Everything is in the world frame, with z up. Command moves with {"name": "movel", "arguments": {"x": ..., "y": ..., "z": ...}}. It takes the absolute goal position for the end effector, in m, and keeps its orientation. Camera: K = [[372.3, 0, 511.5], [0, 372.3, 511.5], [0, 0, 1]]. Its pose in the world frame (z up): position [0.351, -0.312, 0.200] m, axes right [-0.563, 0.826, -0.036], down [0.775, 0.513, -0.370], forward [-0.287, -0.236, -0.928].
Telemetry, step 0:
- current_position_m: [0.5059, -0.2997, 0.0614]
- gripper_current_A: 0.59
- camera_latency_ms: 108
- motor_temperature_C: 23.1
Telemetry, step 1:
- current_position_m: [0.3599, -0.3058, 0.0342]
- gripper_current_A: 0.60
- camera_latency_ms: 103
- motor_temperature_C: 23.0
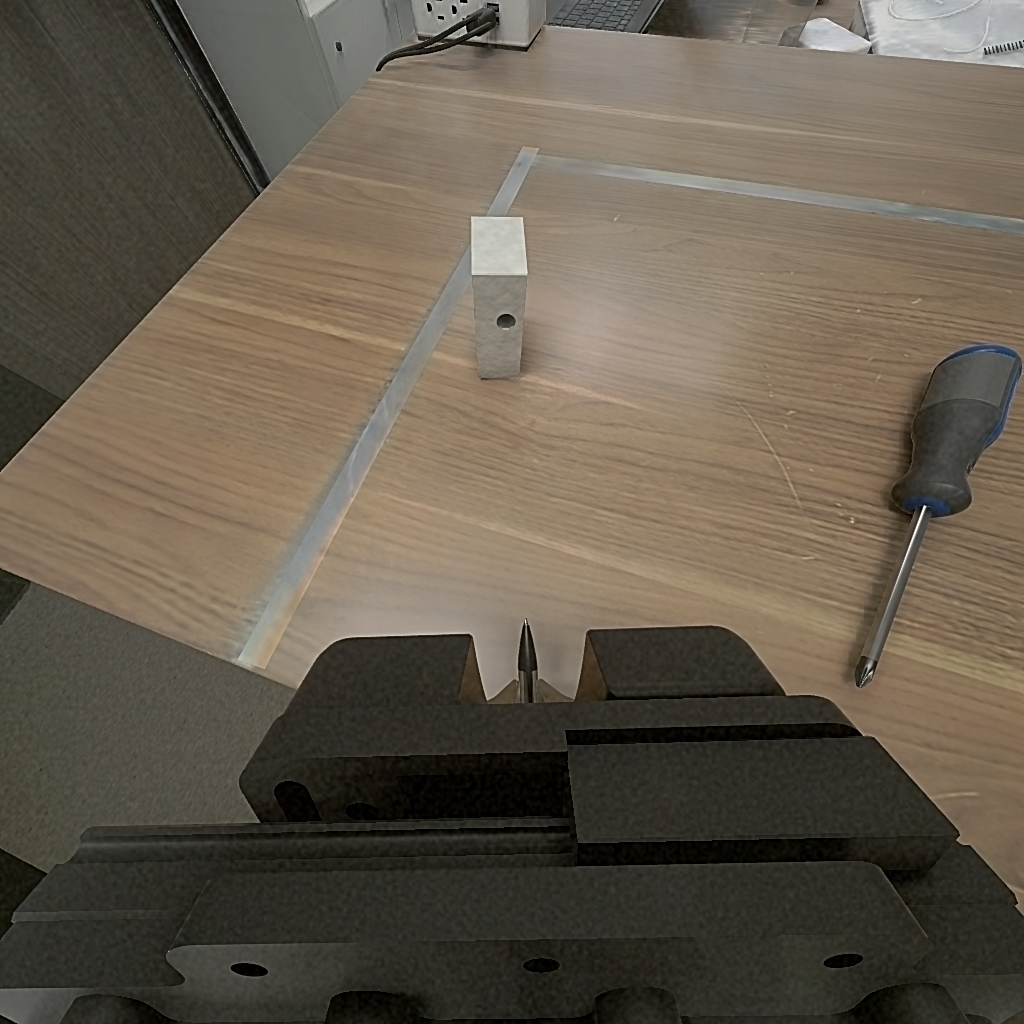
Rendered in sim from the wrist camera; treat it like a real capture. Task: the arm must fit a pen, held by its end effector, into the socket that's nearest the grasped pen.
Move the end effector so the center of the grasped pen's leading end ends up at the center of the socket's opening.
{"name": "movel", "arguments": {"x": 0.2320, "y": -0.4038, "z": 0.0368}}

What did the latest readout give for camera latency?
103 ms

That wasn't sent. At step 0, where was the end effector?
[0.5059, -0.2997, 0.0614]
